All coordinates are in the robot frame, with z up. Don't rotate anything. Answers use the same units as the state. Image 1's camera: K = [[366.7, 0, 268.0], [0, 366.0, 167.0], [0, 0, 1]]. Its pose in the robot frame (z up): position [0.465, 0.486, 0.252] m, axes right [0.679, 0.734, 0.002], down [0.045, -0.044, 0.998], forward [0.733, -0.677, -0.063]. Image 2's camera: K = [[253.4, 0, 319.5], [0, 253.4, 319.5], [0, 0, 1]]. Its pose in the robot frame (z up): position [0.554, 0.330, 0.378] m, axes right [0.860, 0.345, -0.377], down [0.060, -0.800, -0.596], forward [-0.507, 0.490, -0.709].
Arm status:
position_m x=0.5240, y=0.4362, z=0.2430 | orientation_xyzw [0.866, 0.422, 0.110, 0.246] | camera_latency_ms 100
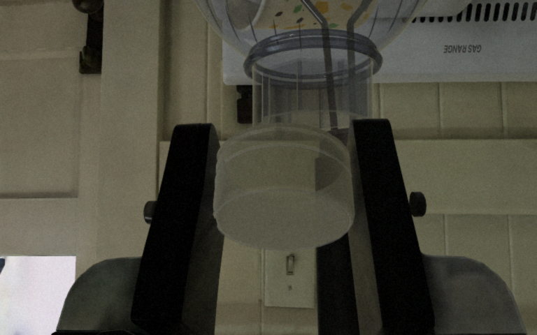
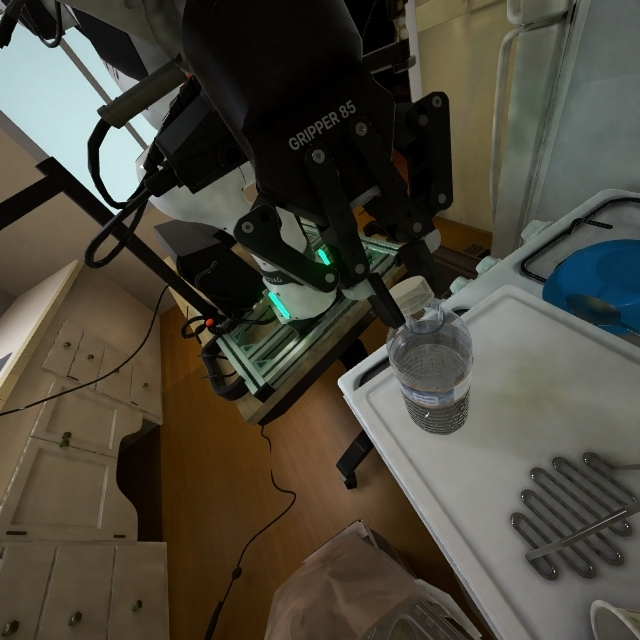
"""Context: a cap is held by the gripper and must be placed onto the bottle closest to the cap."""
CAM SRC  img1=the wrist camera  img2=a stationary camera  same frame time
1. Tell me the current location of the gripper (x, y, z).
x=0.5240, y=0.4362, z=0.2430

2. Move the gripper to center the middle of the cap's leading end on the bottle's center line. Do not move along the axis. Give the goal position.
x=0.5279, y=0.4408, z=0.2430

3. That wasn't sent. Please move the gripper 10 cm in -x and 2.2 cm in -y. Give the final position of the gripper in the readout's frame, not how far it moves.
x=0.4240, y=0.4142, z=0.2430
